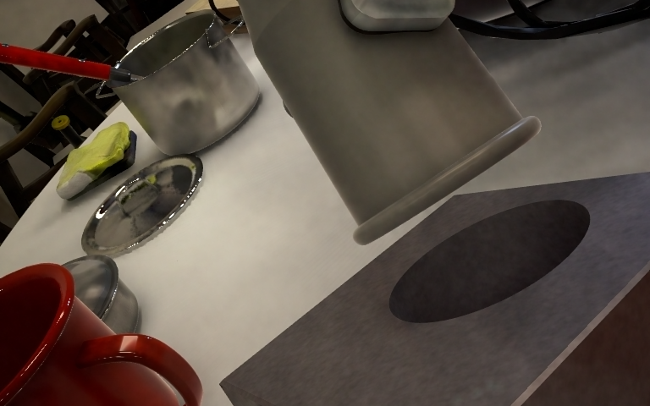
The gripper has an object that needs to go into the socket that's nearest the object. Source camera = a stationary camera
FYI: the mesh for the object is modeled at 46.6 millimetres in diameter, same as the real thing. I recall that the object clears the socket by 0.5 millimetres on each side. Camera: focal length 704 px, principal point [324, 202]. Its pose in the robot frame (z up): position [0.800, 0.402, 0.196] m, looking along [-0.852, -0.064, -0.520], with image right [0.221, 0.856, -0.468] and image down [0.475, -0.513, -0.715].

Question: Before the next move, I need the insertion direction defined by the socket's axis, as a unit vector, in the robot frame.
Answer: [0.34, -0.02, -0.94]
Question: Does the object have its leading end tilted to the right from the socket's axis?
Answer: yes
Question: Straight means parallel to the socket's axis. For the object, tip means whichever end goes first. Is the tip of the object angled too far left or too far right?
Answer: Too far right
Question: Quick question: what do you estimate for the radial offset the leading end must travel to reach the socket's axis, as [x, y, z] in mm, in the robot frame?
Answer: [0.1, -0.5, 0.1]
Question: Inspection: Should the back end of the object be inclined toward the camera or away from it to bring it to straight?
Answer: The back end should be inclined 14° toward the camera.
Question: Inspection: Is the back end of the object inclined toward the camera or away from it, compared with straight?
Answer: The back end is inclined 14° away from the camera.
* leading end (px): [450, 191]
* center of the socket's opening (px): [484, 257]
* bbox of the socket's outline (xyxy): [389, 200, 589, 322]
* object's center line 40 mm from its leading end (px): [349, 38]
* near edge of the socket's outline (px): [506, 298]
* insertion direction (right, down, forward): [0.50, 0.85, 0.20]
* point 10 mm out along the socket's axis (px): [463, 219]
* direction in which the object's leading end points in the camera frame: [0.54, 0.84, -0.05]
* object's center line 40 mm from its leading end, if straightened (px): [360, 25]
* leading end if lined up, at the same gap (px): [448, 192]
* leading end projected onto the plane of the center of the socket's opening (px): [485, 256]
